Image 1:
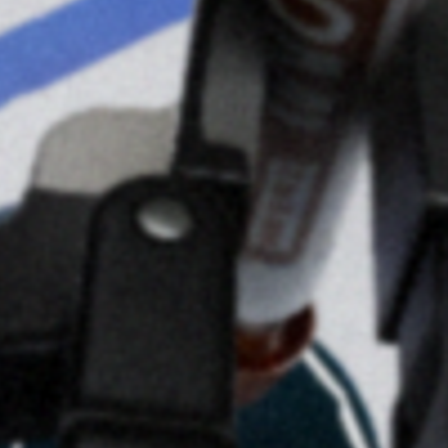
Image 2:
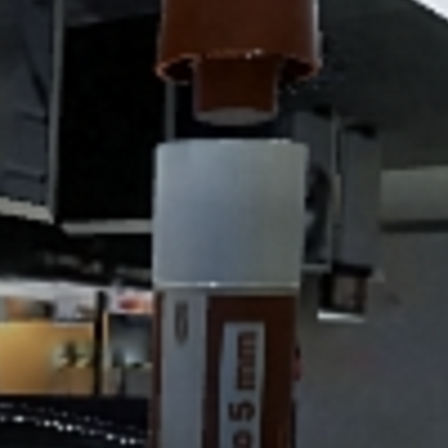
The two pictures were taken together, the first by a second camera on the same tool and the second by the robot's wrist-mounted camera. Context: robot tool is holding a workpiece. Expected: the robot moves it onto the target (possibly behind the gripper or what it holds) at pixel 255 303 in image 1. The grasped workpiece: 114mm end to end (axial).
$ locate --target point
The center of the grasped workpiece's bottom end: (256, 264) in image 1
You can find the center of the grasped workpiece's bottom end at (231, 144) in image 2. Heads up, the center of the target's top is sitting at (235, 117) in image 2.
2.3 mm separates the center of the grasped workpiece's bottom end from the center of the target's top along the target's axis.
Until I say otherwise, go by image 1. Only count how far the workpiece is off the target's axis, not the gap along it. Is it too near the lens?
No
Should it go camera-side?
Yes.
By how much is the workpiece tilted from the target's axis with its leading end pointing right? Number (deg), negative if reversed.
2.2
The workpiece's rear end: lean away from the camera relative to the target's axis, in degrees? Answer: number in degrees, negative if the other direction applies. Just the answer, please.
5.1
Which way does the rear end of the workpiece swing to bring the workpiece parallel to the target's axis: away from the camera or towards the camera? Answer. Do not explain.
Towards
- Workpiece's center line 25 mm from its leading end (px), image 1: (284, 172)
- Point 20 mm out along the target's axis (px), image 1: (278, 249)
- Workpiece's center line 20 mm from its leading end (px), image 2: (224, 313)
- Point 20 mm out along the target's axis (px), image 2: (229, 291)
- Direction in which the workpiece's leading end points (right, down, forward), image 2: [0.01, -0.98, -0.18]
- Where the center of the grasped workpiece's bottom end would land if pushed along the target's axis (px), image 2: (231, 124)
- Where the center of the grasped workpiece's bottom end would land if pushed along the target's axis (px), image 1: (254, 270)
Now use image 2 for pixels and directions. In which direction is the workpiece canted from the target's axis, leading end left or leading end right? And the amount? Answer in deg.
0.2 degrees right
